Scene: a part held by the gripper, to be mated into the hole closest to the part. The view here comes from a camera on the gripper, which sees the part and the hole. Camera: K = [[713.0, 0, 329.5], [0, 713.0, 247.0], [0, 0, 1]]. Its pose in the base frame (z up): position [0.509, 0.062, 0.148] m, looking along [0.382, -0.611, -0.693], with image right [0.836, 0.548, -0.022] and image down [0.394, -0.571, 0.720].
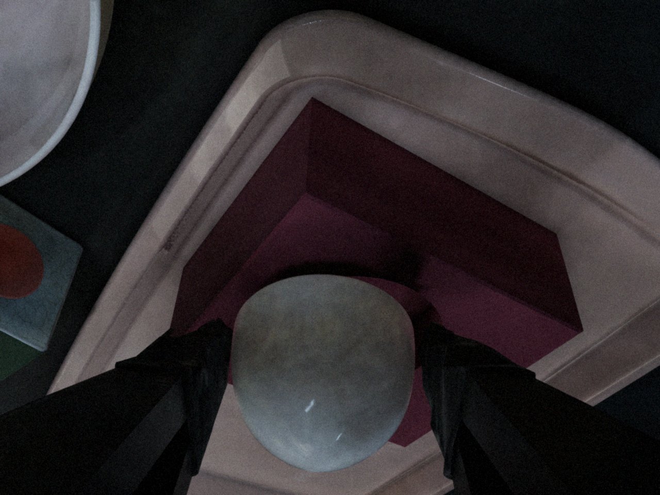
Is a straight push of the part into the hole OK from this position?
Not yet. Tilt the part's rear end 2 deg away from the viewer, pivoting on its leading end. Move the part 7 mm to the right and 11 mm away from the viewer. Then guide it straight in.
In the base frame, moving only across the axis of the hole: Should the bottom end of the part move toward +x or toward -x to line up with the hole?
+x
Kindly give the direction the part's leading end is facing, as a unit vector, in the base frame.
[0.02, -0.03, -1.00]
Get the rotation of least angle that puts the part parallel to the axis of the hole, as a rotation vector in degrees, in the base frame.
[2, 1, 0]
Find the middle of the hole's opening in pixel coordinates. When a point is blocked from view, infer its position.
(354, 334)
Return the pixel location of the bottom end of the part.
(323, 332)
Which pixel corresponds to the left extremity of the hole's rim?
(266, 333)
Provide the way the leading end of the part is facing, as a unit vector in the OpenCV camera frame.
[0.02, -0.69, 0.72]
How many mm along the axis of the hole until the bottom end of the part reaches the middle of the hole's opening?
8 mm
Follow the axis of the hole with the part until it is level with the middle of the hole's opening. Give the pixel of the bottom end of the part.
(324, 304)
